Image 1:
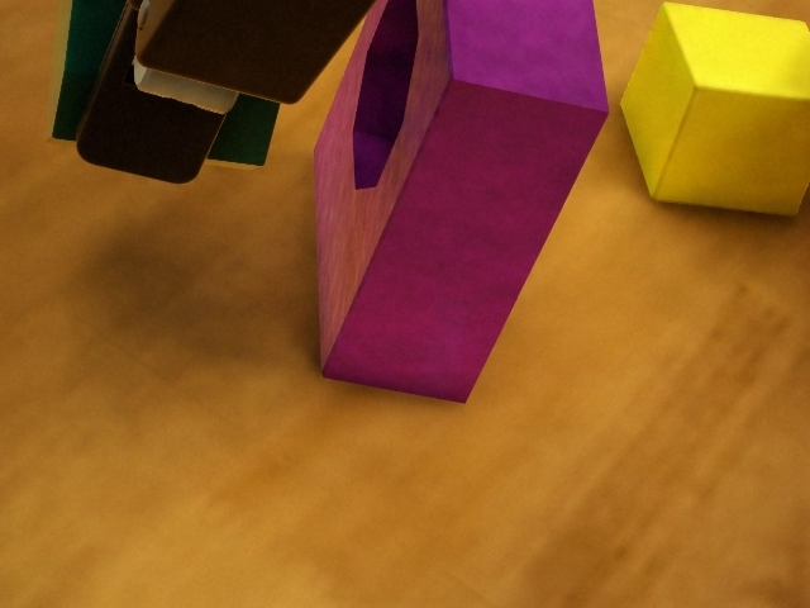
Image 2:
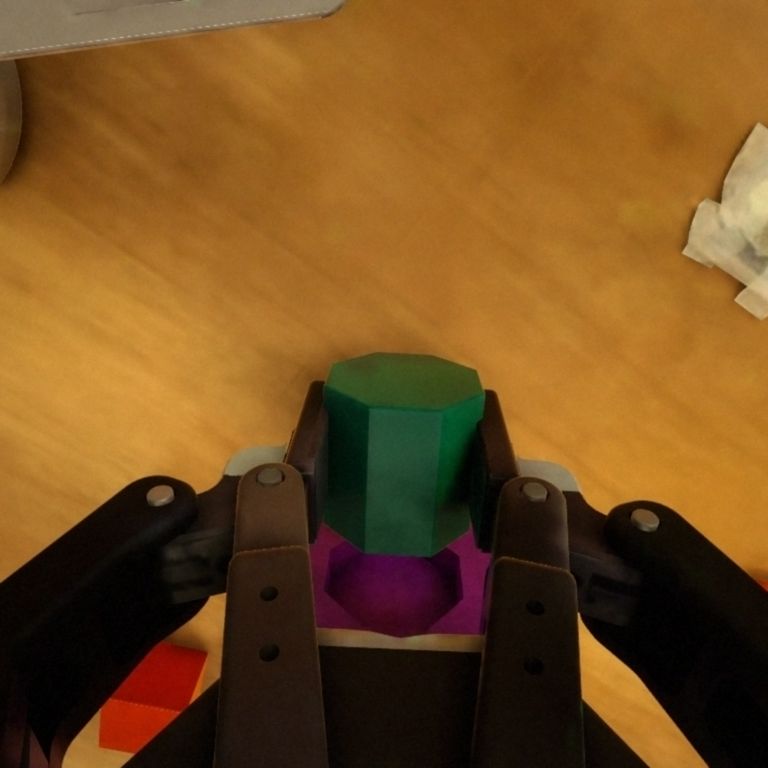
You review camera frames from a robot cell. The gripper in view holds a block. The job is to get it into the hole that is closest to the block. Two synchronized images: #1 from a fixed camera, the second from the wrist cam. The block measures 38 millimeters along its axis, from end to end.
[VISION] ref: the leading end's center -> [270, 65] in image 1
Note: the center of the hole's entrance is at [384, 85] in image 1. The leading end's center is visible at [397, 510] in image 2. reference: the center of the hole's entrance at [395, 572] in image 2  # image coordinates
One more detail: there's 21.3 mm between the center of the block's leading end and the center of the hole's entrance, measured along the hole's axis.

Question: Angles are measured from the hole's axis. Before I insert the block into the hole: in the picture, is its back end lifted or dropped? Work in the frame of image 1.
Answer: Dropped
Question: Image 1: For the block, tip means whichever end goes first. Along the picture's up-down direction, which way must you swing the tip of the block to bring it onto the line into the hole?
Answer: Downward
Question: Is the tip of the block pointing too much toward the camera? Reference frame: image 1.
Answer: Yes
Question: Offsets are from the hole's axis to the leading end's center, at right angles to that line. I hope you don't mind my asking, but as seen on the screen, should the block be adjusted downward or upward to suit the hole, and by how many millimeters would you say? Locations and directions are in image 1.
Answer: Upward, 1 mm
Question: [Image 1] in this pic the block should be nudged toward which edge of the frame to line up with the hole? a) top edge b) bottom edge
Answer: a
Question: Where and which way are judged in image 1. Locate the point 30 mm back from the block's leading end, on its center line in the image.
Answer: [105, 42]
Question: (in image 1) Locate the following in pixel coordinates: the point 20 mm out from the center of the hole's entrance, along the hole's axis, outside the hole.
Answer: [278, 63]
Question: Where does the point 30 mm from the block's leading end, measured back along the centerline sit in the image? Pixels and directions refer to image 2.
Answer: [403, 407]
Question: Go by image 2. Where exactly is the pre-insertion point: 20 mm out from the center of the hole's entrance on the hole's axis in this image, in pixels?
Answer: [399, 516]
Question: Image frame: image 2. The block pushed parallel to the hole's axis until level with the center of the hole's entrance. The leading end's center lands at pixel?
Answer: [393, 571]
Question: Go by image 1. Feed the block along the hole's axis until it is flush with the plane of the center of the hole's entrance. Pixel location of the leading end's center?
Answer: [383, 89]
